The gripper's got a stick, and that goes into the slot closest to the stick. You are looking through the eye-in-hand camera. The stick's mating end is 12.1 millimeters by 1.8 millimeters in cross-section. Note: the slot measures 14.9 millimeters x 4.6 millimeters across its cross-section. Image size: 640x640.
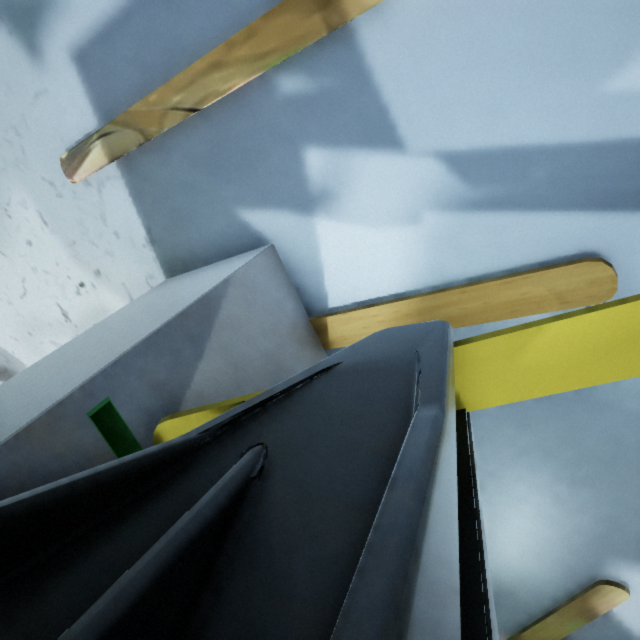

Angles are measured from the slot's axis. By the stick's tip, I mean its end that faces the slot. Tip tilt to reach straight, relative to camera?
22° away from the camera.
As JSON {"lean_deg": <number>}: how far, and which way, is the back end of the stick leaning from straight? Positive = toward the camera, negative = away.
{"lean_deg": -22}
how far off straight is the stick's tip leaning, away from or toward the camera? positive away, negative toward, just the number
-22°
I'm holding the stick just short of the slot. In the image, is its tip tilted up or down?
Down
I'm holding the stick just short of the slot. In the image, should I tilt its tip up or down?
Up
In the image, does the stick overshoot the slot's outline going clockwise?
No.
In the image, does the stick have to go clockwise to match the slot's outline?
Yes.
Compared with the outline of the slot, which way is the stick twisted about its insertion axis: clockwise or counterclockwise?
It's twisted counterclockwise.
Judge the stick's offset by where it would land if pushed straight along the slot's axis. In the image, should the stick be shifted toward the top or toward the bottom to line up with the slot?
Toward the top
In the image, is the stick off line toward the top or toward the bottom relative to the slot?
Toward the bottom
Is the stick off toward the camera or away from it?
away
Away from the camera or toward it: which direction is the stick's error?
Away from the camera.
